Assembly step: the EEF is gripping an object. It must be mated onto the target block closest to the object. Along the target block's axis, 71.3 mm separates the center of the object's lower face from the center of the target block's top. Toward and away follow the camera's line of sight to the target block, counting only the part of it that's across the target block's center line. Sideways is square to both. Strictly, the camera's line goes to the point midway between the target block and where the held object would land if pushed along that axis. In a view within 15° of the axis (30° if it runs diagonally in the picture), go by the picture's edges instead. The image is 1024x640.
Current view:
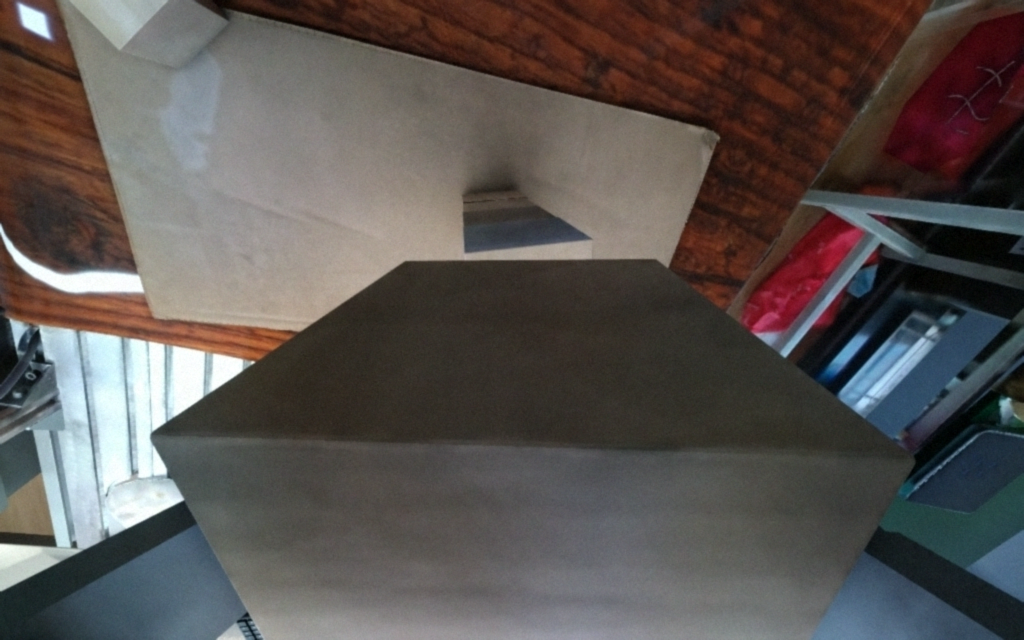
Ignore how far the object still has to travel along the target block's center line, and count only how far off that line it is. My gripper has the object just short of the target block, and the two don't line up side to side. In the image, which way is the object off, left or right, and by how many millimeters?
Left, 9.6 mm
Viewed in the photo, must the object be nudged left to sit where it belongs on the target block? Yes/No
No
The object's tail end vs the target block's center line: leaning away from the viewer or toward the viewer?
Toward
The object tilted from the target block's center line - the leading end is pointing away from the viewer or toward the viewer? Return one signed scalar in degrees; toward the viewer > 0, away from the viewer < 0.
-7
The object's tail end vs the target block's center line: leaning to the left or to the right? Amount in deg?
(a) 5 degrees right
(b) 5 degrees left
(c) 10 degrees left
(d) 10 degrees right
c
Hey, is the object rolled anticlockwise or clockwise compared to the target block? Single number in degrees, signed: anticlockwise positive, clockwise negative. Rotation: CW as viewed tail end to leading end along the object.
-3
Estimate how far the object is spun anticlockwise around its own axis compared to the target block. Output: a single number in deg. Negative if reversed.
-3
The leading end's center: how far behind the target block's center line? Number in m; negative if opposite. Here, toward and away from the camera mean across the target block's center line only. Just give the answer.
-0.0189
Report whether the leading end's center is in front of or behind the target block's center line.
In front
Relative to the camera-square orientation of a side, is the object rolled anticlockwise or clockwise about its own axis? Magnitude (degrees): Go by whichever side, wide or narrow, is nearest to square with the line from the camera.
2 degrees anticlockwise
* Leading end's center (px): [527, 370]
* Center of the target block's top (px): [532, 308]
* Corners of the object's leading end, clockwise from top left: [404, 259], [657, 258], [627, 459], [432, 452]
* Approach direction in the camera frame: [-0.14, -0.43, 0.89]
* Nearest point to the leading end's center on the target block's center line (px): [579, 406]
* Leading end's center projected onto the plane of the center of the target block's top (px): [499, 281]
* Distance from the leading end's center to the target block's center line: 0.0212 m
